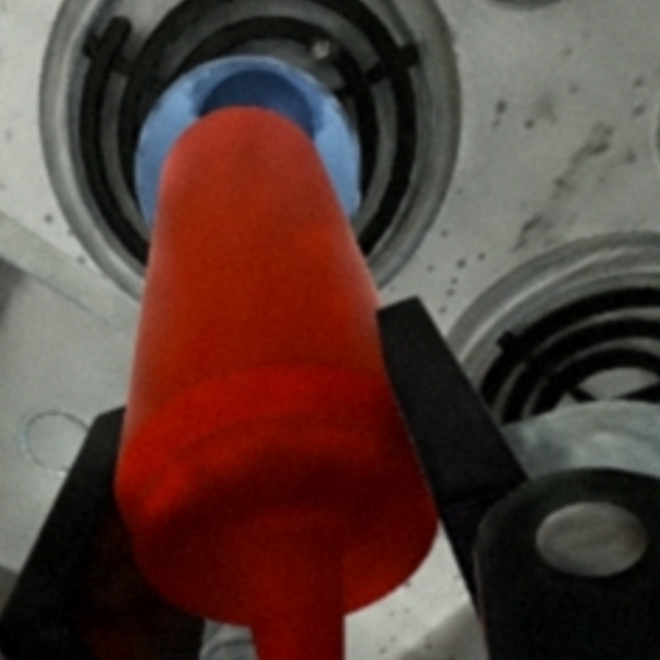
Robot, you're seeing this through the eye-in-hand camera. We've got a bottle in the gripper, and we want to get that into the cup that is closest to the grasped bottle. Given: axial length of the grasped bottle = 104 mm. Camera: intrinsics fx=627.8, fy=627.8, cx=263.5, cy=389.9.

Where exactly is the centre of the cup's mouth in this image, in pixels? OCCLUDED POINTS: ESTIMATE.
(248, 184)

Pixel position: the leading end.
(243, 190)

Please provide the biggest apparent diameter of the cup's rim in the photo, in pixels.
225 px

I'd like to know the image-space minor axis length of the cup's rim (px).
215 px

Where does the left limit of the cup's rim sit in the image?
(140, 183)

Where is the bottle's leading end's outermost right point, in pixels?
(324, 188)

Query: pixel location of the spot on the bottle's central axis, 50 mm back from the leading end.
(260, 329)

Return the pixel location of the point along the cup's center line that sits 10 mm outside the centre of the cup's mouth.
(247, 194)

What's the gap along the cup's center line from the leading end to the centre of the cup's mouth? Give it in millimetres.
Hard to tell when looking along the axis: roughly 0 to 12 mm. A side view would help.

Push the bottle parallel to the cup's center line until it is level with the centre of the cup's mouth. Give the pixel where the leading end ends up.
(245, 183)

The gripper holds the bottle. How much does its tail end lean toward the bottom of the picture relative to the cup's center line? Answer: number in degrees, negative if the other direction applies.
11

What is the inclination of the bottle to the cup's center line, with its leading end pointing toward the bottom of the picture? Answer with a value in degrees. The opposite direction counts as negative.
-11

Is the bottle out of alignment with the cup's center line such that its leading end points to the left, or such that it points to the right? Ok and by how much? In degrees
Left, 5°
